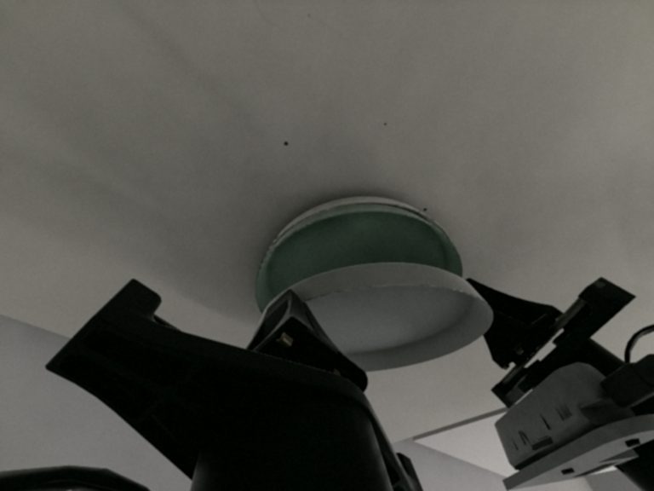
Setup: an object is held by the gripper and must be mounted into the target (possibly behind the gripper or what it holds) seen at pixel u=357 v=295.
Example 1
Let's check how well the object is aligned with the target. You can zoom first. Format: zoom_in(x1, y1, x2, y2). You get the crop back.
zoom_in(180, 100, 510, 430)
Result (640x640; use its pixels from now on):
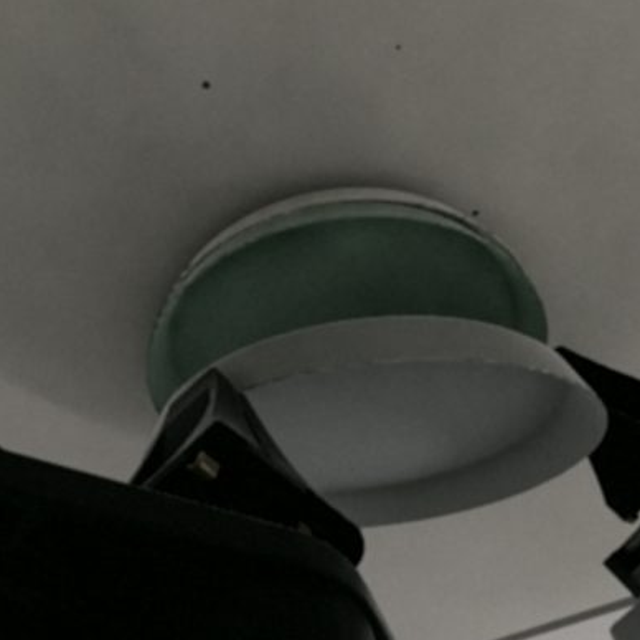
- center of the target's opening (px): (345,380)
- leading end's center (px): (360,421)
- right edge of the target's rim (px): (541,344)
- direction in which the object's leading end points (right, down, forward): [-0.06, -0.78, 0.62]
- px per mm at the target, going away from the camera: 1.4
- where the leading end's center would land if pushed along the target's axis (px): (352,383)
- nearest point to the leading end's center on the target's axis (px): (352,419)

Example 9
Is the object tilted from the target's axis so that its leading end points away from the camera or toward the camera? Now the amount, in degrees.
toward, 11.9 deg

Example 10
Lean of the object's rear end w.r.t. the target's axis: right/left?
left

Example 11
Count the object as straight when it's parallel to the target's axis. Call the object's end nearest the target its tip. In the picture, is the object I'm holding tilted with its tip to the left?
No

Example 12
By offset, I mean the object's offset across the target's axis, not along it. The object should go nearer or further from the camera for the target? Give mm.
Nearer, 3.1 mm.

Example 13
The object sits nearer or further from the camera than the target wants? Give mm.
Further, 3.1 mm.
